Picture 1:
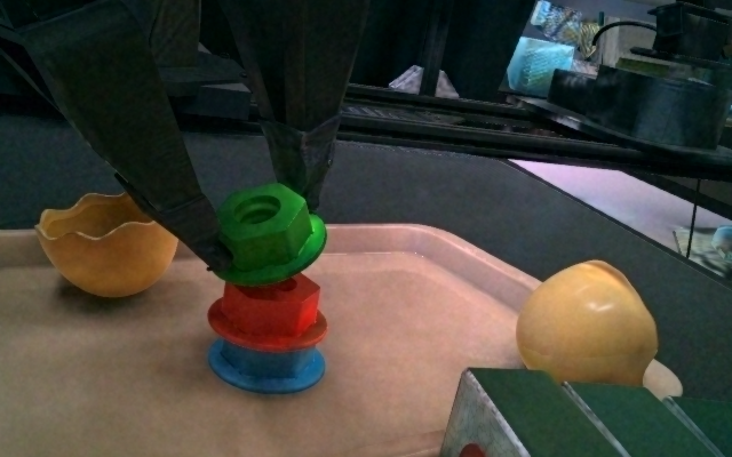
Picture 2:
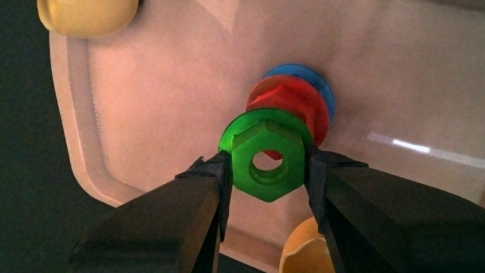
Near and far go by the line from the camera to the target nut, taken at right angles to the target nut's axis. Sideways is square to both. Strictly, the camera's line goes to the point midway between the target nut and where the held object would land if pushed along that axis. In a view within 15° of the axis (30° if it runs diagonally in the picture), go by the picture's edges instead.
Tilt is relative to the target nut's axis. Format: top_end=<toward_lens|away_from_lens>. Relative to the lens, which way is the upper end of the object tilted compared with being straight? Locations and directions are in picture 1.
top_end=toward_lens
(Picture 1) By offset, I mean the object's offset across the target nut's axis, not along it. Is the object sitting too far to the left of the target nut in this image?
Yes
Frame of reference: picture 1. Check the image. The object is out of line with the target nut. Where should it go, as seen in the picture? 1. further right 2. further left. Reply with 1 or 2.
1
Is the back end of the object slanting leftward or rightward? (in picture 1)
It slants leftward.
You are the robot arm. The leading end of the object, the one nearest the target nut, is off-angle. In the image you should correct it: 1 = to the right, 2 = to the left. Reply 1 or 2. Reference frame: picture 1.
2
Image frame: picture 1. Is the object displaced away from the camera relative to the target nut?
Yes
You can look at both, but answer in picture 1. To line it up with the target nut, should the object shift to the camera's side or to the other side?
the camera's side
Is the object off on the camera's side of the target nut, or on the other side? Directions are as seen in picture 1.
the other side
